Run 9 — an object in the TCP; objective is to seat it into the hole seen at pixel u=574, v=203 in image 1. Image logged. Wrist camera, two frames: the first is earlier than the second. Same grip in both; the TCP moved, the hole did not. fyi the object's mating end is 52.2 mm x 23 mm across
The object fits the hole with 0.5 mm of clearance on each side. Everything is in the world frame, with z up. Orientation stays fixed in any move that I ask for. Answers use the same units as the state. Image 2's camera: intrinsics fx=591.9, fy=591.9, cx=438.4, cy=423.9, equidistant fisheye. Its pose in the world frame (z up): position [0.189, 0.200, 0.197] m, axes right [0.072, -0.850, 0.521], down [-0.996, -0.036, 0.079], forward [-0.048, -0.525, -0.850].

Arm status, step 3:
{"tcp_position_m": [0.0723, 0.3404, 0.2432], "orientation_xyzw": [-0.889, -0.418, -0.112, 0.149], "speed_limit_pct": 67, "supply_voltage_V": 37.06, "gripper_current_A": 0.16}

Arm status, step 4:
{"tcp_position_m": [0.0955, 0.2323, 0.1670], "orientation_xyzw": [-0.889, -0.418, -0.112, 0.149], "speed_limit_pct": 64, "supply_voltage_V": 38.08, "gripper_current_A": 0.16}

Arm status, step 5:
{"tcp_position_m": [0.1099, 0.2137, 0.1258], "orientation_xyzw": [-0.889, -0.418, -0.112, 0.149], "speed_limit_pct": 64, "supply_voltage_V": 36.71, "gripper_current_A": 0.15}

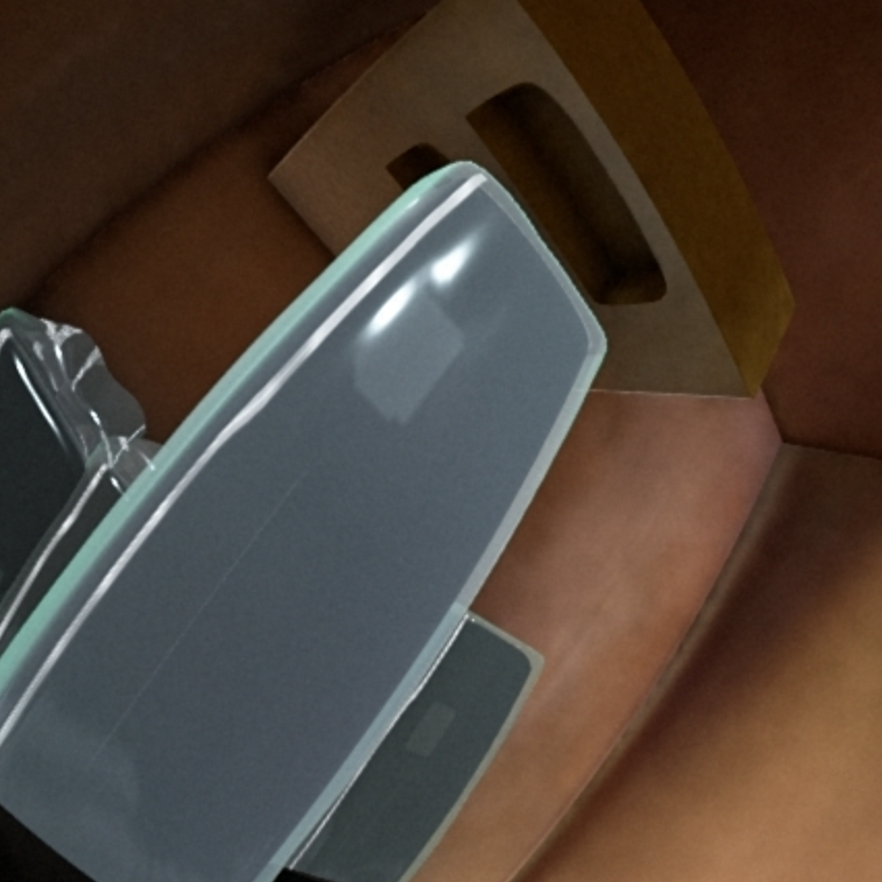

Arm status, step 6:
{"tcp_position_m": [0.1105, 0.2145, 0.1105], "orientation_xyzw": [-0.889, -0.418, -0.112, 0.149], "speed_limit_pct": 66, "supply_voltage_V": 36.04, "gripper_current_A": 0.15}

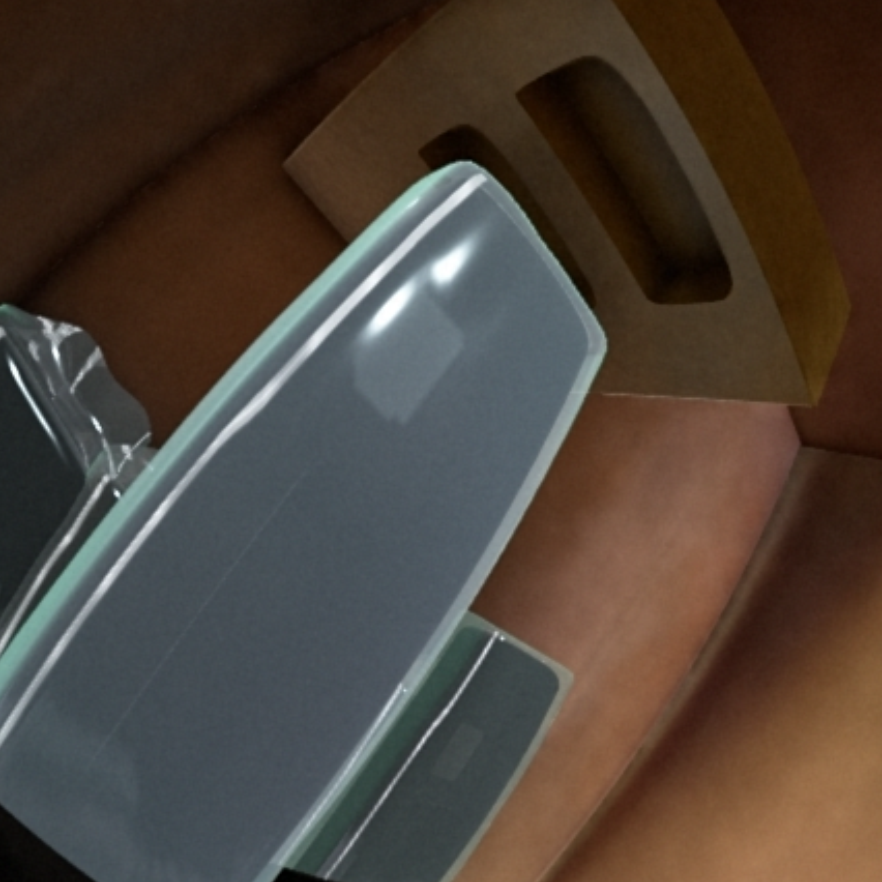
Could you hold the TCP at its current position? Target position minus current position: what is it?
[0.0000, 0.0000, 0.0000]

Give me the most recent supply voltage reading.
36.04 V
